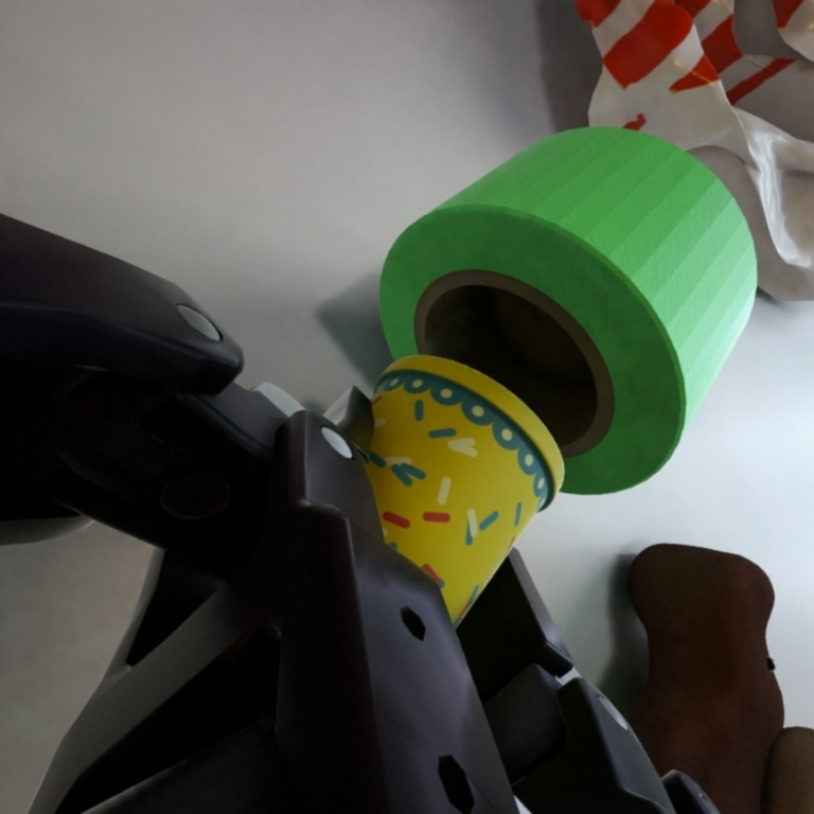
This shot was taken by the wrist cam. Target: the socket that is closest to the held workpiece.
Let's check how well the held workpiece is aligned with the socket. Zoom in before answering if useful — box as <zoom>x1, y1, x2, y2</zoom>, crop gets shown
<zoom>260, 210, 720, 670</zoom>
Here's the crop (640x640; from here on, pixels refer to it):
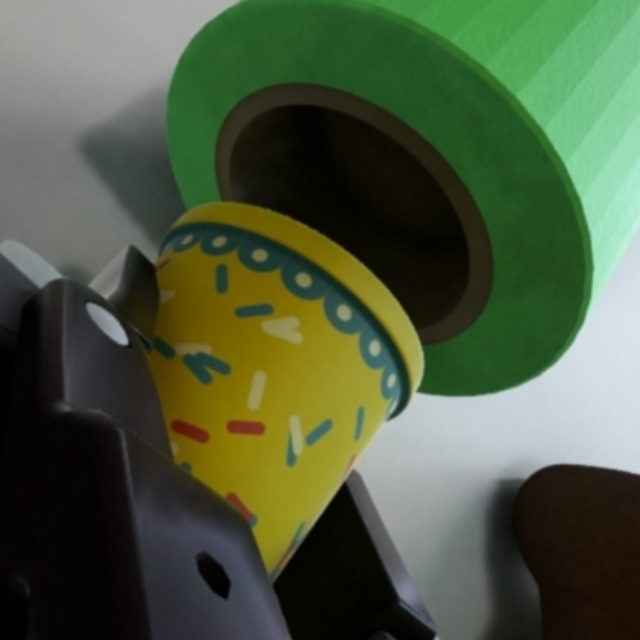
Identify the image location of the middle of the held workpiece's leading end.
(288, 310)
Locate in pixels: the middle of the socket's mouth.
(336, 227)
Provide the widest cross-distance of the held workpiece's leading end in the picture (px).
290
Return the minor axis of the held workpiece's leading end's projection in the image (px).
142
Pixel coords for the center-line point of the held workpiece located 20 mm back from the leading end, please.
(221, 402)
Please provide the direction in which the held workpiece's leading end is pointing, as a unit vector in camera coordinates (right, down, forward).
[0.57, -0.68, 0.46]
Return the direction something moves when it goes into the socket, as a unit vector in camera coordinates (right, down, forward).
[0.64, -0.61, 0.47]
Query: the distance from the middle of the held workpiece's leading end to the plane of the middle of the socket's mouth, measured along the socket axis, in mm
18.4
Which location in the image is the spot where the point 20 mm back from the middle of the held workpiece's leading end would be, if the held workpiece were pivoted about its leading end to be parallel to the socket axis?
(212, 393)
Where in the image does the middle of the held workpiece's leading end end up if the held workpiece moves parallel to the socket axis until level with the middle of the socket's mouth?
(347, 245)
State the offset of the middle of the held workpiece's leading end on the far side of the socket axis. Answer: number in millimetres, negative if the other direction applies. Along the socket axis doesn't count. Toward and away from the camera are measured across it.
1.7
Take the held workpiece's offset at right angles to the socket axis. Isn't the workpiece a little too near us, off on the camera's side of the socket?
No
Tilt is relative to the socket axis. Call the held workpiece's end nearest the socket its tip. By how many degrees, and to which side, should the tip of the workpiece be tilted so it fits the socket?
6° to the right
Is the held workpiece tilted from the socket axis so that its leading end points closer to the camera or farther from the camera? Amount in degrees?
1° closer
